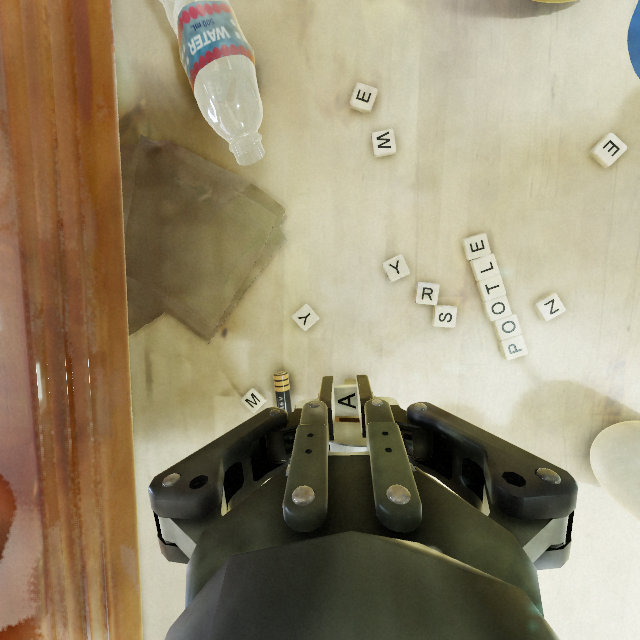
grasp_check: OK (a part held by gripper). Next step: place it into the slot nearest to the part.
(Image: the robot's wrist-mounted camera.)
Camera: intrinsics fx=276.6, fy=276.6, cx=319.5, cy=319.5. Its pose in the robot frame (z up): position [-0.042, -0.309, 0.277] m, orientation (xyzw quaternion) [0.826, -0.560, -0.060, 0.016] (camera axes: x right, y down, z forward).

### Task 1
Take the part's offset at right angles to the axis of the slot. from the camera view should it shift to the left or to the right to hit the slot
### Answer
to the right

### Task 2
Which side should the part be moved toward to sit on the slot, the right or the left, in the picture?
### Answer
right

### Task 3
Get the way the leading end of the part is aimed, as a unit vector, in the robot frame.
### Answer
[-0.91, -0.42, -0.01]

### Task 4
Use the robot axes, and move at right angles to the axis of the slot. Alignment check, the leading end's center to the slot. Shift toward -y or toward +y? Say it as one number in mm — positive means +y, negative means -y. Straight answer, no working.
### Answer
-4.9

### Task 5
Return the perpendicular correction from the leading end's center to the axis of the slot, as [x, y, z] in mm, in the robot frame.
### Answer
[1.9, -4.9, -0.3]

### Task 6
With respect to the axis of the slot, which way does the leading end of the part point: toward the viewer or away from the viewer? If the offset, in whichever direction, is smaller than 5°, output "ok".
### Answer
ok

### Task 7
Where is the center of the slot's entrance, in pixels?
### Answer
(354, 420)

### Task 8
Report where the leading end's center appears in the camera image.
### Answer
(346, 414)

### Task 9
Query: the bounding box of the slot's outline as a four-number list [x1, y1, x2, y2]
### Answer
[339, 417, 371, 422]

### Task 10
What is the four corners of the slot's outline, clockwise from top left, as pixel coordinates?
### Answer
(339, 417), (370, 418), (371, 422), (339, 421)

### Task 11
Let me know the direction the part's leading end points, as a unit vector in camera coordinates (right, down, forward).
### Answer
[0.06, 0.99, 0.10]

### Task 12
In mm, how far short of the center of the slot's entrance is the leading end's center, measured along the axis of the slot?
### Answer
3.4 mm

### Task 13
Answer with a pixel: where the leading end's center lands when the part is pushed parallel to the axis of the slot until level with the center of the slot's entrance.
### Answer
(346, 420)
